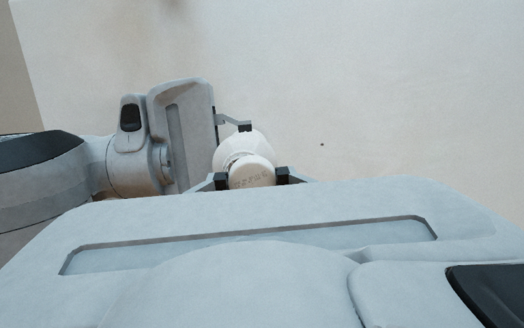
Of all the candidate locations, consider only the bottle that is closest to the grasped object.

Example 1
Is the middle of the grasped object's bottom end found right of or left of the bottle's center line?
right
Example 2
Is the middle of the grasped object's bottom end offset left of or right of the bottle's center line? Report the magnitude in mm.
right, 7.6 mm
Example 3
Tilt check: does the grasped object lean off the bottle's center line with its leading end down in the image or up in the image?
up
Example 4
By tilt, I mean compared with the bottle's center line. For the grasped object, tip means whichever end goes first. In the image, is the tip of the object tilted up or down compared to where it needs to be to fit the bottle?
up
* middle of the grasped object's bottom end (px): (252, 176)
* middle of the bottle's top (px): (243, 175)
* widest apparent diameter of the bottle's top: 39 px
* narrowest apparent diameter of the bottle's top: 38 px
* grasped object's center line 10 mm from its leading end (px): (252, 182)
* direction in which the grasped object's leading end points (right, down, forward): [-0.05, -0.37, 0.93]
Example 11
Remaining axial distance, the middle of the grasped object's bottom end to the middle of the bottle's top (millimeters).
Hard to tell from nearly end-on: about 0 to 20 mm. A side view would help.
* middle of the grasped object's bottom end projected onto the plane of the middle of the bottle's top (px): (252, 175)
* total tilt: 10°
